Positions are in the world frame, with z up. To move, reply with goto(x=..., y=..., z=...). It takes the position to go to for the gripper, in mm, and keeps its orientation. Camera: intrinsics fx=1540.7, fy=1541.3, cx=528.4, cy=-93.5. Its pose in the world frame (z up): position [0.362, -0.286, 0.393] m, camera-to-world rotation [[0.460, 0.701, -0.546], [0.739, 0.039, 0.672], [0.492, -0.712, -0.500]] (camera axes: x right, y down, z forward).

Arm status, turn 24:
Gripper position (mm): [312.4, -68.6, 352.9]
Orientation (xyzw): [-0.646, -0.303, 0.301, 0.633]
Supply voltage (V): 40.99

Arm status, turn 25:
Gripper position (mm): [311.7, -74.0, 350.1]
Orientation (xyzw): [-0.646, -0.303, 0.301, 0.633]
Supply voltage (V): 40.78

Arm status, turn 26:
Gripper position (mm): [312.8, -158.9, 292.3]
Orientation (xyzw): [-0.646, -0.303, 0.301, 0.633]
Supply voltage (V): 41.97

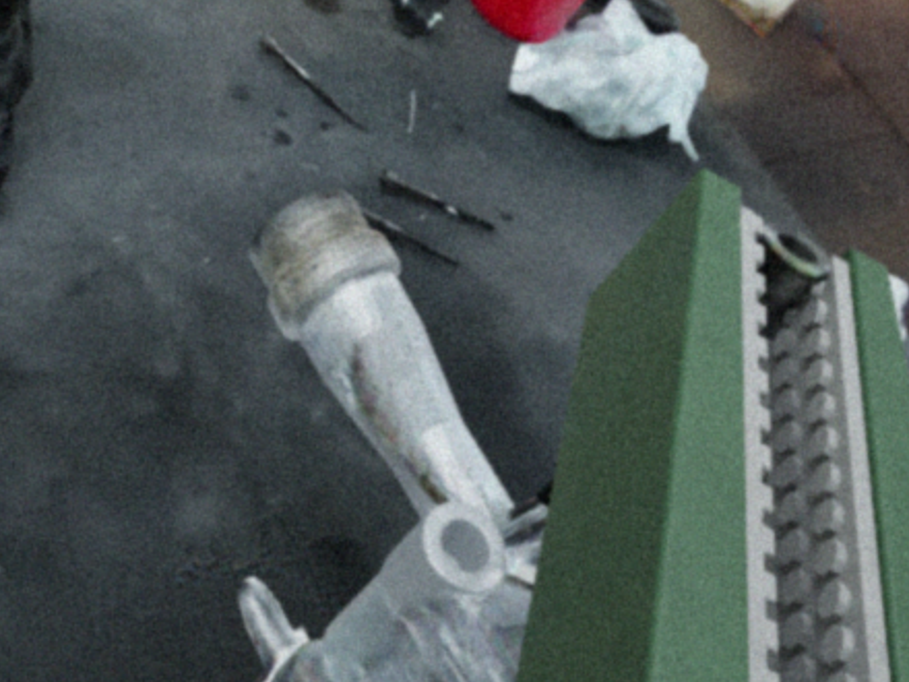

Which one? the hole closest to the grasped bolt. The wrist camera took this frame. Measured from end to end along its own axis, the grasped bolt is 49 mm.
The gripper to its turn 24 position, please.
goto(x=312.4, y=-68.6, z=352.9)

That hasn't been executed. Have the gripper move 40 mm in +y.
goto(x=312.8, y=-118.9, z=292.3)

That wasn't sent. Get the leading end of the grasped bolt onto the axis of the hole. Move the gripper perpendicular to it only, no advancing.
goto(x=310.0, y=-163.4, z=292.3)
